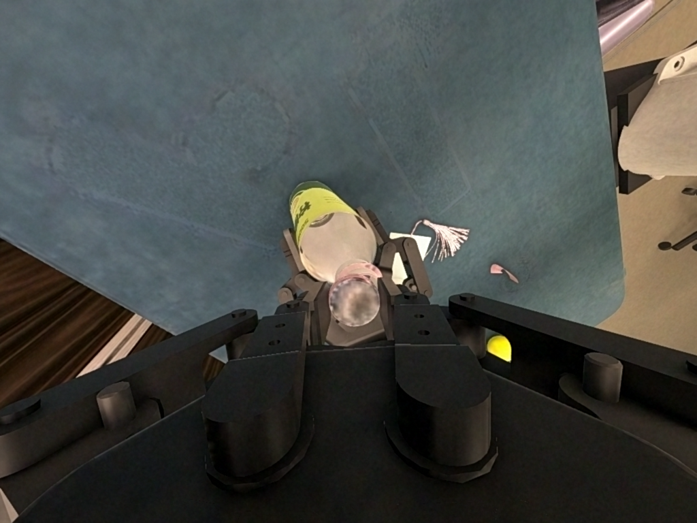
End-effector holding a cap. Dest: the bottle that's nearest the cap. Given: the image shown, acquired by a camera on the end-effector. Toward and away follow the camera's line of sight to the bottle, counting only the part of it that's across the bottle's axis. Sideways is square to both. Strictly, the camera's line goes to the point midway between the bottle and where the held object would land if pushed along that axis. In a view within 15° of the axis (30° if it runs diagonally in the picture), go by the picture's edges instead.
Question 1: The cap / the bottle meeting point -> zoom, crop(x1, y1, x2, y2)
crop(290, 240, 420, 370)
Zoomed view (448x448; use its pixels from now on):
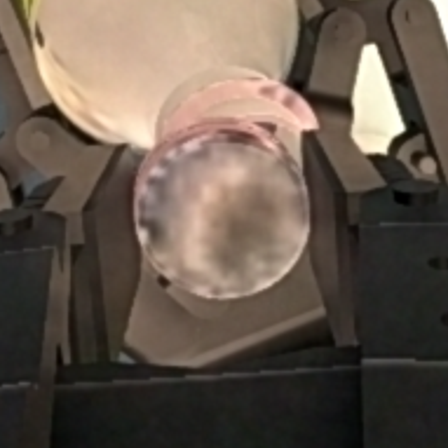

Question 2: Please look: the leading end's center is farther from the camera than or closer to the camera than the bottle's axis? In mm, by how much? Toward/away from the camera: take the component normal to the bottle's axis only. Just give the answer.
3 mm closer

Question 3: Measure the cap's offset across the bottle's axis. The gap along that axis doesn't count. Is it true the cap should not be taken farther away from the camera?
No

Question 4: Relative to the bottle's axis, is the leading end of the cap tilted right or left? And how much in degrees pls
6° right

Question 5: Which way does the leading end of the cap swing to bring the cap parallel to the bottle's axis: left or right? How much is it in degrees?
6° left

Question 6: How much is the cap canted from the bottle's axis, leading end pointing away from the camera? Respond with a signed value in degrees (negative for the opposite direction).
20
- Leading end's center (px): (219, 199)
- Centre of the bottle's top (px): (250, 177)
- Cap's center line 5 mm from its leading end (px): (219, 209)
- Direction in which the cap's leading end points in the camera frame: [0.02, -0.17, 0.98]
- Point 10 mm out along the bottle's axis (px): (266, 210)
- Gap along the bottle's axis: 6 mm
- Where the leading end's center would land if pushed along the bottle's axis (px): (211, 179)
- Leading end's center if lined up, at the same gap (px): (260, 197)
